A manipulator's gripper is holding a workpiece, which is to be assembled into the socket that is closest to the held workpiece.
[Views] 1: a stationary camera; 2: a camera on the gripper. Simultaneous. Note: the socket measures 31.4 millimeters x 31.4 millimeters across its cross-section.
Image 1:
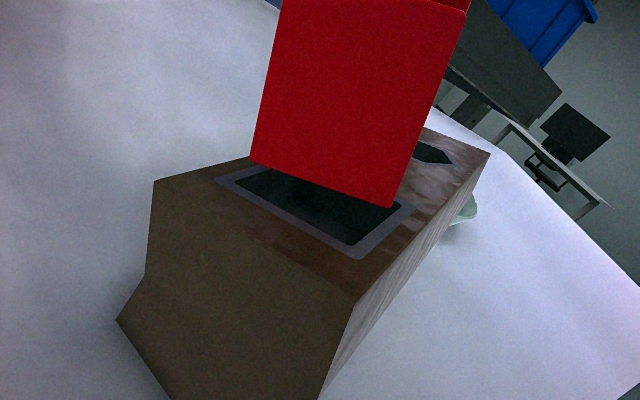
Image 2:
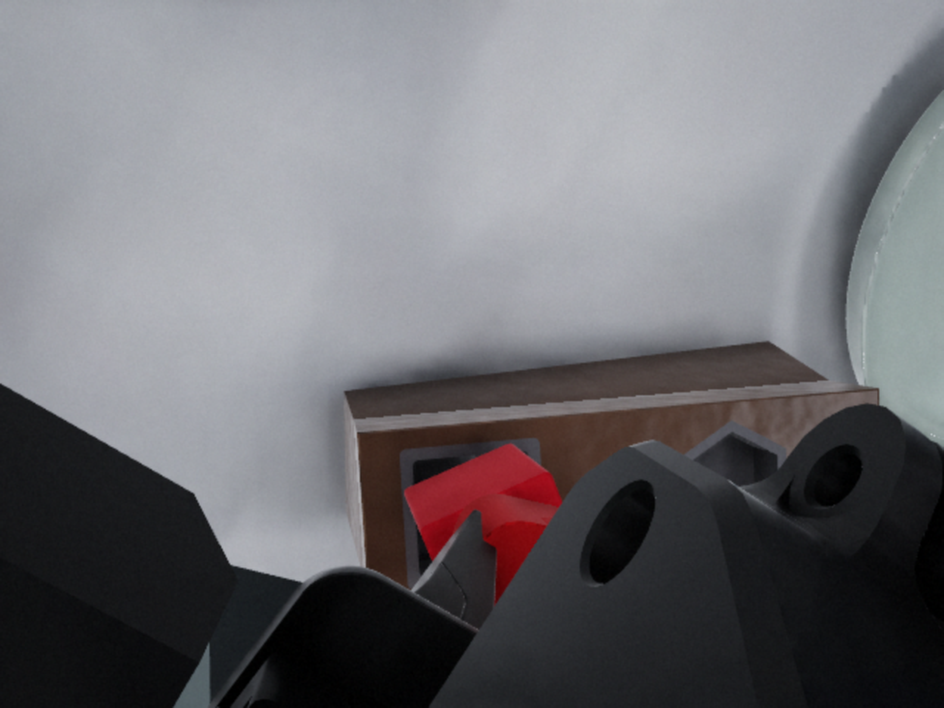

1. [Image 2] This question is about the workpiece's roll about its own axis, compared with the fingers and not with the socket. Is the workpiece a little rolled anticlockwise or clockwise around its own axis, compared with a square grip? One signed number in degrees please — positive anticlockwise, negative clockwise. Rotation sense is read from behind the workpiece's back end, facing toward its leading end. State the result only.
-35.0

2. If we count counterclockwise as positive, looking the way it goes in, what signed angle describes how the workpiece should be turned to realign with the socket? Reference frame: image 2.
-18.6°

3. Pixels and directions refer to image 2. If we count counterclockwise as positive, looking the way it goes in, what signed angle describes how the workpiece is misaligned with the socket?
18.6°

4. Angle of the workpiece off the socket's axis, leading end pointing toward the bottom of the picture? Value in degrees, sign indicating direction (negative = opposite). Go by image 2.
-0.3

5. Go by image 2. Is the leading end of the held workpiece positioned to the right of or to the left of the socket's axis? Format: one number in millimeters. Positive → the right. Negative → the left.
0

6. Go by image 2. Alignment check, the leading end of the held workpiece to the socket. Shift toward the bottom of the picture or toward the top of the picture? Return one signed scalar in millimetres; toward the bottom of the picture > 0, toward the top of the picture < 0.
1

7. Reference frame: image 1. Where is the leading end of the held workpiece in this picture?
[331, 162]

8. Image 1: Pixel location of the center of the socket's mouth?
[324, 194]

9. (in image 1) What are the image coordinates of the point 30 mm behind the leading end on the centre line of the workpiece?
[372, 29]

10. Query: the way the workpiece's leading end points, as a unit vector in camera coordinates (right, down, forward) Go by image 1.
[-0.27, 0.87, 0.42]

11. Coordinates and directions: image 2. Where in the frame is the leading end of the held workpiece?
[479, 519]

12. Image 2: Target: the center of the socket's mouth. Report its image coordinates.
[474, 513]

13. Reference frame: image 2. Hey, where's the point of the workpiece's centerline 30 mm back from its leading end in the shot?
[505, 554]

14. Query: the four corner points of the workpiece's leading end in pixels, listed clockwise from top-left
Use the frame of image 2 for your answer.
[402, 489], [512, 441], [554, 547], [447, 597]

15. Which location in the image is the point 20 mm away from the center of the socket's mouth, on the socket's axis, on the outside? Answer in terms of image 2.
[489, 534]

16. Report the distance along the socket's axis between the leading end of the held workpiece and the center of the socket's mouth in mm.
8 mm

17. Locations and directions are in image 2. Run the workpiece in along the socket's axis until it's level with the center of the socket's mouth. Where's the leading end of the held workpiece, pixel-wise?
[474, 511]

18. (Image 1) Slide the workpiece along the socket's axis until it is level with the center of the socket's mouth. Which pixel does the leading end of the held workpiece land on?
[321, 193]
